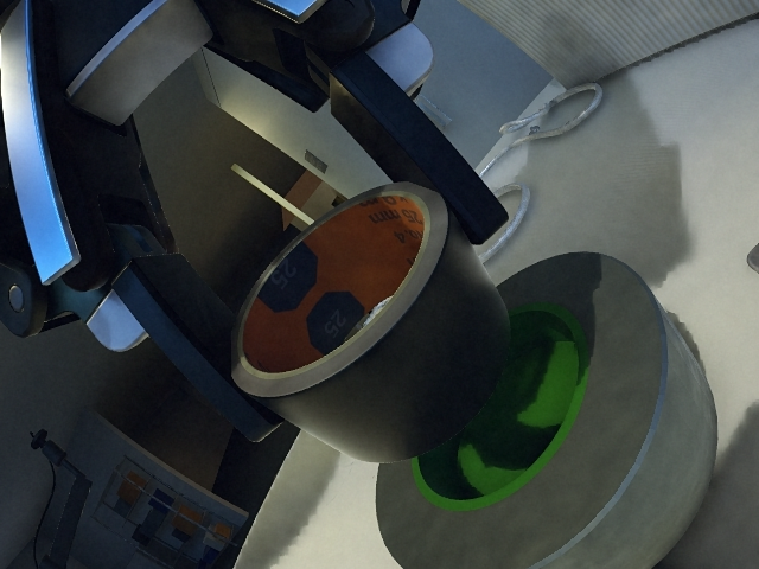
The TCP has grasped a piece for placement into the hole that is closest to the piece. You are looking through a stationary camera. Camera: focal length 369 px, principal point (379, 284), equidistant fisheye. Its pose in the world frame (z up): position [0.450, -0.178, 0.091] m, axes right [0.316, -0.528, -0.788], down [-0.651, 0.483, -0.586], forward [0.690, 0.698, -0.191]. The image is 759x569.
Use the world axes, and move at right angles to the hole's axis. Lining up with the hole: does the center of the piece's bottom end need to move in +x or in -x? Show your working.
Move down in the image ≈ -2.7 mm, along [-0.78, 0.62, 0.00]
Move away from the camera ≈ 3.2 mm, along [0.62, 0.78, 0.00]
x: -2.7 × -0.78 + 3.2 × 0.62 = 4.1 mm
Answer: +x
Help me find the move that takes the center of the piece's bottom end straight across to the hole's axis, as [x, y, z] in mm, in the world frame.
[4.1, 0.8, 0.0]
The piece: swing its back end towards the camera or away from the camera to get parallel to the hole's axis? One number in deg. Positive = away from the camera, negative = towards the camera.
23
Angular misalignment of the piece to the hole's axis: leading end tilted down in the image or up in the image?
down
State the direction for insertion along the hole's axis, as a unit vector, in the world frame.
[0.00, 0.00, -1.00]
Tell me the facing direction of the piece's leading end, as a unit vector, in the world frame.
[0.13, 0.39, -0.91]
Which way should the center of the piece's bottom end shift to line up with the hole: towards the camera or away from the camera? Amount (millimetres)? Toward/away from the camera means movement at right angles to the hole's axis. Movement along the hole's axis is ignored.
away, 3.2 mm
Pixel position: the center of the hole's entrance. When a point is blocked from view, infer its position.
(487, 398)
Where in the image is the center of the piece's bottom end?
(401, 355)
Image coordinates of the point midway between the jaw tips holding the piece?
(380, 333)
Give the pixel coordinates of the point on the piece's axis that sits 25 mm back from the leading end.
(323, 274)
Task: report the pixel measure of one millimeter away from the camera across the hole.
2.4
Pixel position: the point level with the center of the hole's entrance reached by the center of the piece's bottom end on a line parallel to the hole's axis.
(487, 412)
